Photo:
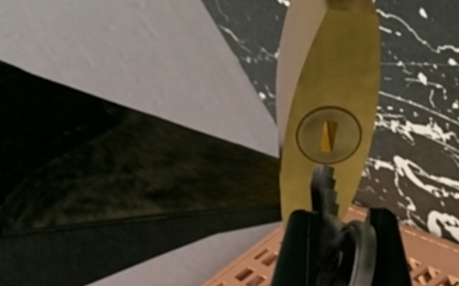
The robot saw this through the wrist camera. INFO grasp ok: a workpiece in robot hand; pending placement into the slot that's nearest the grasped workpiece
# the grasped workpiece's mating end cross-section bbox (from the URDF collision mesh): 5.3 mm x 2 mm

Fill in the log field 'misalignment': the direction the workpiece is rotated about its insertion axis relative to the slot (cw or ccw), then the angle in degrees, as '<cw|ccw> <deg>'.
cw 11
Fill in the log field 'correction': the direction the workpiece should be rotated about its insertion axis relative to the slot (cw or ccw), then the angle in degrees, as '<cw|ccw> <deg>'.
ccw 11
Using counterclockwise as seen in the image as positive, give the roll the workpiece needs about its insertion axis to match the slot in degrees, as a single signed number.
11
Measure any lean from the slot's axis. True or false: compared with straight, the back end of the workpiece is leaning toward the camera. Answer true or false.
true
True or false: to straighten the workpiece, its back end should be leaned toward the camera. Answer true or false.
false
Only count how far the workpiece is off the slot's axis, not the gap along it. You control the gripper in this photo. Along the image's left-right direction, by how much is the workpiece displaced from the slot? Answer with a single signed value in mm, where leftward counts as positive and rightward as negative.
+2.3 mm
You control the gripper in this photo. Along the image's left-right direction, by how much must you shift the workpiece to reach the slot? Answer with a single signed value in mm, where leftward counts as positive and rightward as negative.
-2.3 mm
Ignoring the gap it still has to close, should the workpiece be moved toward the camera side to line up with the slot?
No
